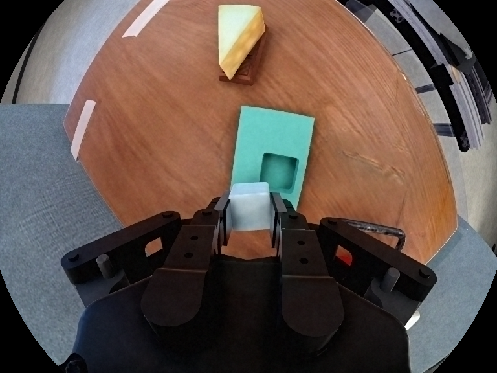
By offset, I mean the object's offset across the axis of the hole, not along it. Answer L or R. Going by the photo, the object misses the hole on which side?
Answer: L
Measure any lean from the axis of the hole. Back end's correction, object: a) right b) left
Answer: b
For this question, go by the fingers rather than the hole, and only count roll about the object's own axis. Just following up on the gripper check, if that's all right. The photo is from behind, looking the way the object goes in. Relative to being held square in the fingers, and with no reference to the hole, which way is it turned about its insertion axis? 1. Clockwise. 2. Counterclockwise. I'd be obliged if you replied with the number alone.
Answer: 2
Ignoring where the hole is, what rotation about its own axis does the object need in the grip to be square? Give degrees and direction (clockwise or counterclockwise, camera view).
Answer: 6° clockwise
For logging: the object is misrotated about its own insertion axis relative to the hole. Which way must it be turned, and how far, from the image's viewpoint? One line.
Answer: clockwise 12 degrees
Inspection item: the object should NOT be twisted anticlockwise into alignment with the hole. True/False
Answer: True
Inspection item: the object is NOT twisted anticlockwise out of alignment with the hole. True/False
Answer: False
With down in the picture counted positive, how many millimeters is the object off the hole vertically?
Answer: 14.8 mm
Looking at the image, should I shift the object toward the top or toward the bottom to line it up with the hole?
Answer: Shift it toward the top of the image.
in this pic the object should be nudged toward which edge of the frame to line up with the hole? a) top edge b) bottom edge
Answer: a
